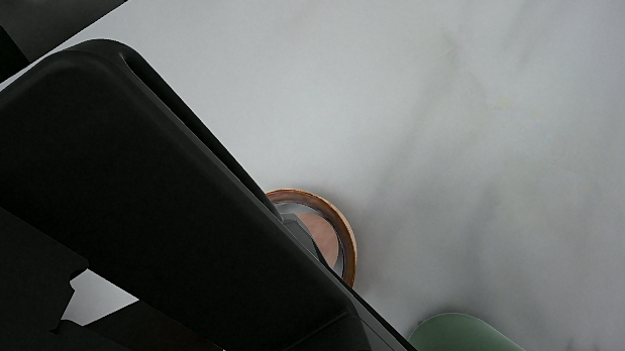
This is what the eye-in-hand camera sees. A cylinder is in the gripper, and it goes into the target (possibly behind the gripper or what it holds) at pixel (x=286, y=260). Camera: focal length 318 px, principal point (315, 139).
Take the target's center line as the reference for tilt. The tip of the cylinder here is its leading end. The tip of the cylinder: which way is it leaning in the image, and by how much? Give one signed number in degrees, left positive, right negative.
-6.7°

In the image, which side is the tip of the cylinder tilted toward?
Right

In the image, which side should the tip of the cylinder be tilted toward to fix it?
Left

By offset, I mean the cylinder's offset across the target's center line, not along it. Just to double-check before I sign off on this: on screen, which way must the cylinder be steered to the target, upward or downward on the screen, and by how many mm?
Downward, 10.2 mm

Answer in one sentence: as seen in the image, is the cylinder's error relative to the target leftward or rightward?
Its error is rightward.
